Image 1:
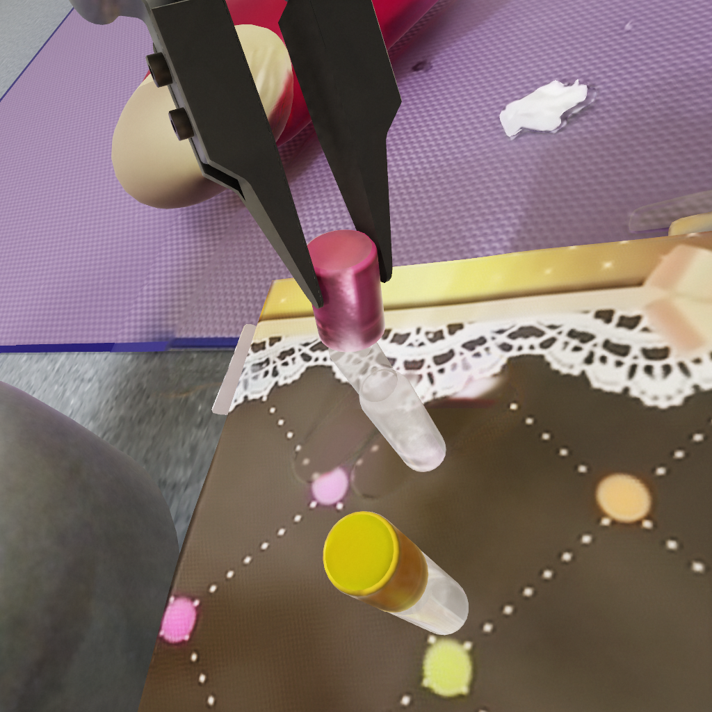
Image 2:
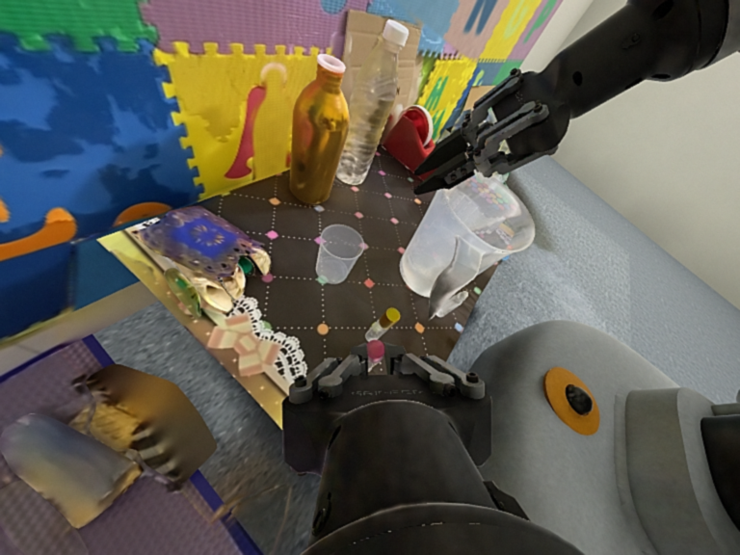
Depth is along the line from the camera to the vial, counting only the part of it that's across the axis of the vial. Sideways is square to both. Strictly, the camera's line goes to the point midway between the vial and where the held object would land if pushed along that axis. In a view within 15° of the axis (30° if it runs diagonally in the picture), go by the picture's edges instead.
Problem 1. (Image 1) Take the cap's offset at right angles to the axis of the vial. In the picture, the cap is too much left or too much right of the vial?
Too much right
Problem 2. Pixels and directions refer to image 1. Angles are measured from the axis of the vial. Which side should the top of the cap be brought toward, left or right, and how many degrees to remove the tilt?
Left, 18°
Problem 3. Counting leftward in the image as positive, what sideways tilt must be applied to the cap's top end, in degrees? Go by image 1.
18°
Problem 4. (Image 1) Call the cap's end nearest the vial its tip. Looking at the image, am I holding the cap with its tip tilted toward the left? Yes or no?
Yes
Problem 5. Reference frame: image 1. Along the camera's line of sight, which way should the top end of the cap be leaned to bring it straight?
Toward the camera
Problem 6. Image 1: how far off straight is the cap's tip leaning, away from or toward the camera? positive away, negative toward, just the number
-4°
